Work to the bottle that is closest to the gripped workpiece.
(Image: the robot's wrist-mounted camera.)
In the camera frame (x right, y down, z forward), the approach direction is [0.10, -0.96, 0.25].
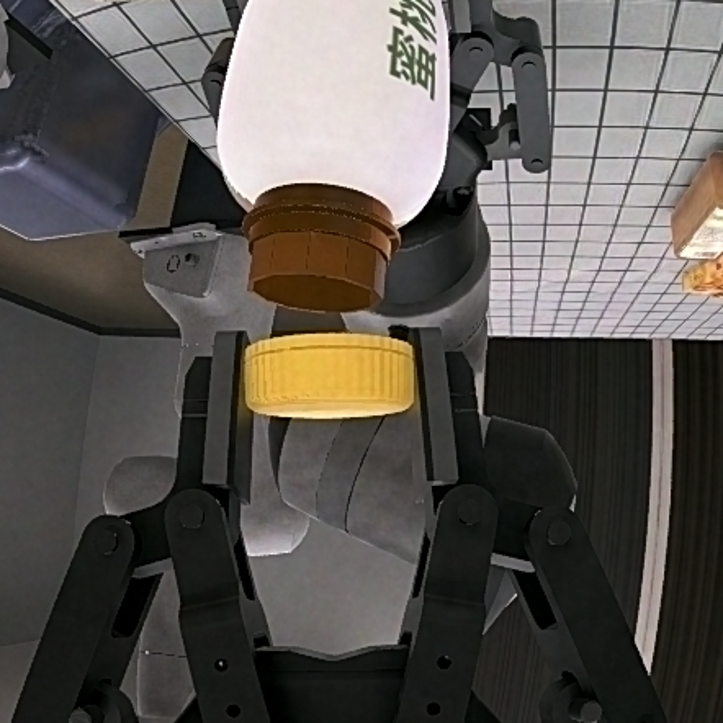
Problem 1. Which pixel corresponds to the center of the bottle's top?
(314, 295)

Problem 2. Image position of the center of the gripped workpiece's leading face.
(329, 352)

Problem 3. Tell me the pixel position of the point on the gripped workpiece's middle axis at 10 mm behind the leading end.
(329, 394)

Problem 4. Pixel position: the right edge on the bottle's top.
(382, 302)

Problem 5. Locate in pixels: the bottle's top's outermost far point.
(313, 312)

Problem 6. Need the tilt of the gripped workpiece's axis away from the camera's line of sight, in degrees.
78°

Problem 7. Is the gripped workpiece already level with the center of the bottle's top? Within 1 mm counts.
No

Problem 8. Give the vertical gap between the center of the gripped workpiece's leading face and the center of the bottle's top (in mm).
15 mm

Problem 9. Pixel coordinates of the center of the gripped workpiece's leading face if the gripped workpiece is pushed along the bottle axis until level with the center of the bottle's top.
(335, 292)

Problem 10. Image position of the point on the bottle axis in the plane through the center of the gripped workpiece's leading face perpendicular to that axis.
(307, 353)

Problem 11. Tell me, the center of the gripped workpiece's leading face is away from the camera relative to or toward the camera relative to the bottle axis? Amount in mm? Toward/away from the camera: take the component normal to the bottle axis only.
Toward, 4 mm

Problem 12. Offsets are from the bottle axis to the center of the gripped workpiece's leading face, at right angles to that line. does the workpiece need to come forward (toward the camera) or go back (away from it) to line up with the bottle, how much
back, 4 mm

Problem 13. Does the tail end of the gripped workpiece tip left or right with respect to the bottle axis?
Right

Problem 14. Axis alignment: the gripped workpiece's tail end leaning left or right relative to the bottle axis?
Right

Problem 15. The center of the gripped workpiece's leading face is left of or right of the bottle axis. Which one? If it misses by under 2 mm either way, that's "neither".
Right

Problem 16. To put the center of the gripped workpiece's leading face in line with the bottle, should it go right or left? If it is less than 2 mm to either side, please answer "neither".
Left
